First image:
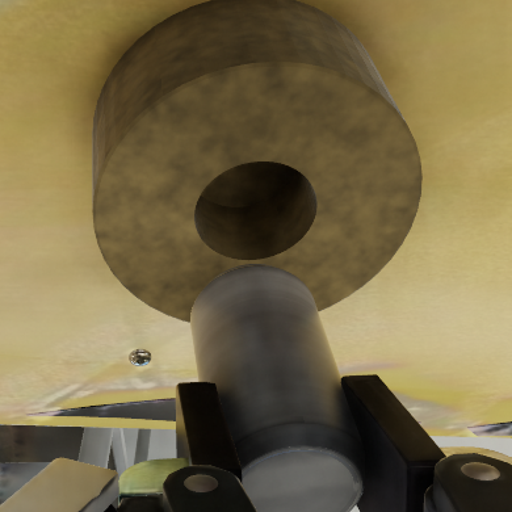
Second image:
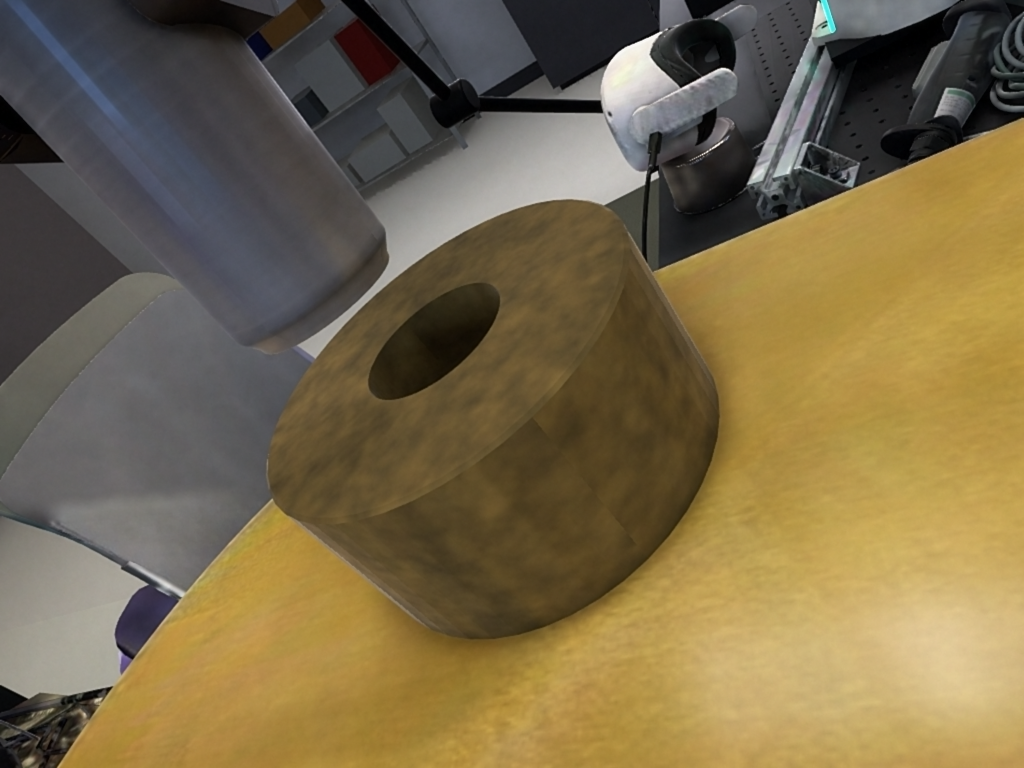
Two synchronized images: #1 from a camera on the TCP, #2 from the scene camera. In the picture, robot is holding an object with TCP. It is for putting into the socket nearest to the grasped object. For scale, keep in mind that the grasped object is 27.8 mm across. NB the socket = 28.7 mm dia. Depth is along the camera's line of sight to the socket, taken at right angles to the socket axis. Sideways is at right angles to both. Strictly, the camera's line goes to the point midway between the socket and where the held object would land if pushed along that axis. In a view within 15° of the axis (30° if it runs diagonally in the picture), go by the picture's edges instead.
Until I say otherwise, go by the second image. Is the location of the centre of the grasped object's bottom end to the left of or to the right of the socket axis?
left
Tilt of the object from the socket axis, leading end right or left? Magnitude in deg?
left, 3 deg
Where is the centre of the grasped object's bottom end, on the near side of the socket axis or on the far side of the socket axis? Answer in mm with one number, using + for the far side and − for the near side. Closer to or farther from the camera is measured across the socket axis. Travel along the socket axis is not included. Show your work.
The second image: leading end at (326, 301), socket at (432, 338)
The first image: leading end at (249, 306), socket at (255, 213)
Let g be the gap along the axis, d the offset away from the second image's camera, and s the offset to the right in the second image
s ≈ -8.9 mm
In the second image it looks 14.6 mm out along the axis: 0.91 g + 0.41 d + 0.02 s = 14.6
In the first image it looks 20.3 mm out along the axis: 0.61 g - 0.76 d - 0.23 s = 20.3
Solving: g = 19.9 mm, d = -8.1 mm
Final answer: -8.1
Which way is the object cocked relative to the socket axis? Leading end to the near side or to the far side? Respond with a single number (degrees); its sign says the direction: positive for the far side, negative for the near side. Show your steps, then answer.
If it were straight, the object would be seen about 73° from end-on
It's seen about 77° from end-on
Its back end leans 77 - 73 = 4° to the far side, so its leading end points to the near side
Final answer: -4
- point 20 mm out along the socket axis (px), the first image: (268, 267)
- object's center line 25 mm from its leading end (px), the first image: (268, 381)
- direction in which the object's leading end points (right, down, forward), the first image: [0.00, -0.58, 0.81]
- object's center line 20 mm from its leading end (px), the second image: (233, 192)
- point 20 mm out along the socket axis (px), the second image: (358, 252)
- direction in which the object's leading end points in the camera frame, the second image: [0.53, 0.72, 0.45]
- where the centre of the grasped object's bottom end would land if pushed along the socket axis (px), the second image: (406, 387)
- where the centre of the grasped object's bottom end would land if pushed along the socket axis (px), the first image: (238, 251)
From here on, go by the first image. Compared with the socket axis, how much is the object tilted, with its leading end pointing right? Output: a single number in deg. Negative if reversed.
-1
